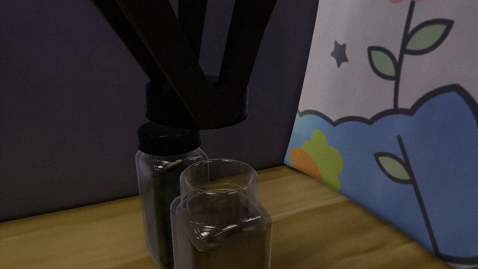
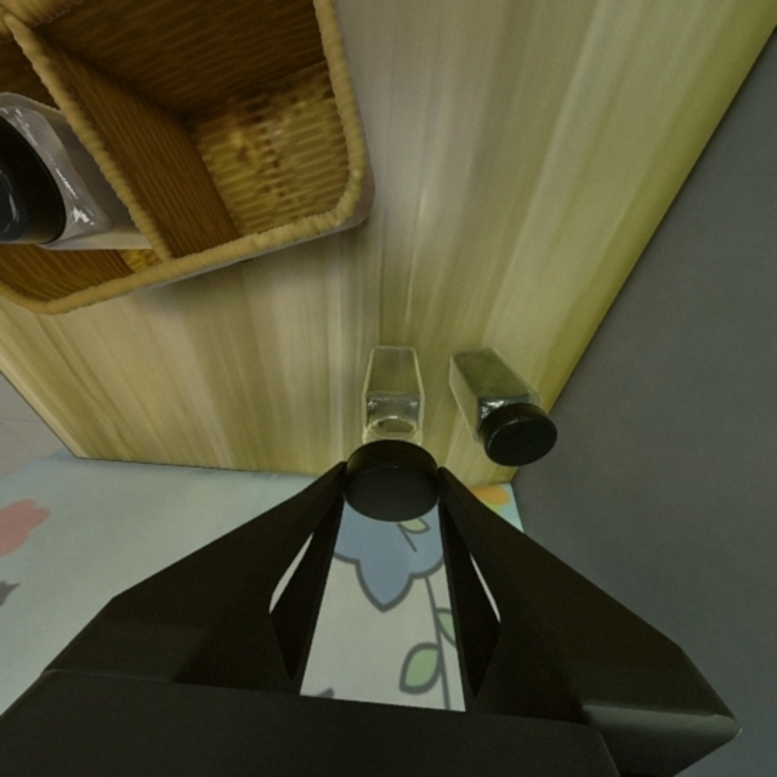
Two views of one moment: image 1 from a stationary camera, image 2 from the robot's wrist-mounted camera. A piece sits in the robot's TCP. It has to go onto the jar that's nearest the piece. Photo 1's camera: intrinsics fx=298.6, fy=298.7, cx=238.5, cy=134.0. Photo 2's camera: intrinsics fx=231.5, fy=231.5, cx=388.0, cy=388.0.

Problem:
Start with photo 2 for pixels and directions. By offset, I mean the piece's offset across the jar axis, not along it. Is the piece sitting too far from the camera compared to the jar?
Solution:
No
